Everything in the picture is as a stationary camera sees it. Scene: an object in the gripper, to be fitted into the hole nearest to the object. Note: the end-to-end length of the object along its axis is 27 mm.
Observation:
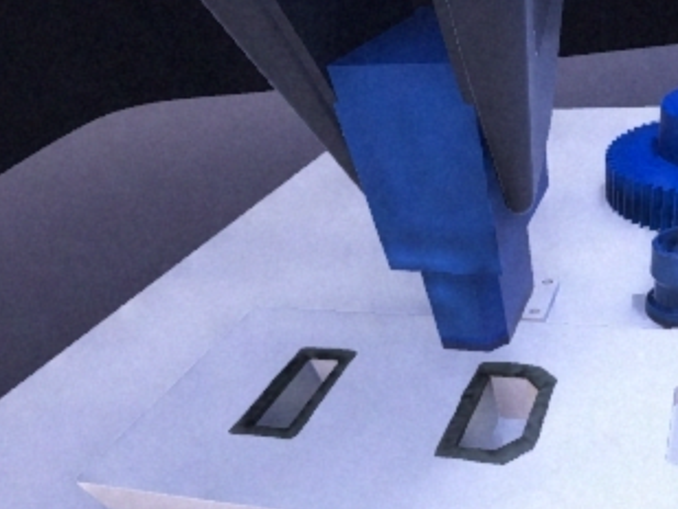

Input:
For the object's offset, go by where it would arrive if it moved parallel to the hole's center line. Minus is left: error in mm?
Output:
1.7 mm
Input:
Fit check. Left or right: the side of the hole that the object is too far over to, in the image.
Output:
Right
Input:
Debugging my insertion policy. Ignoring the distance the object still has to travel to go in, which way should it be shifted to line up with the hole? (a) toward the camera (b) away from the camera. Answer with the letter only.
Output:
b
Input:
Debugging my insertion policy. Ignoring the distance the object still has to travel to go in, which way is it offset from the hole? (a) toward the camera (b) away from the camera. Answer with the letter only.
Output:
a
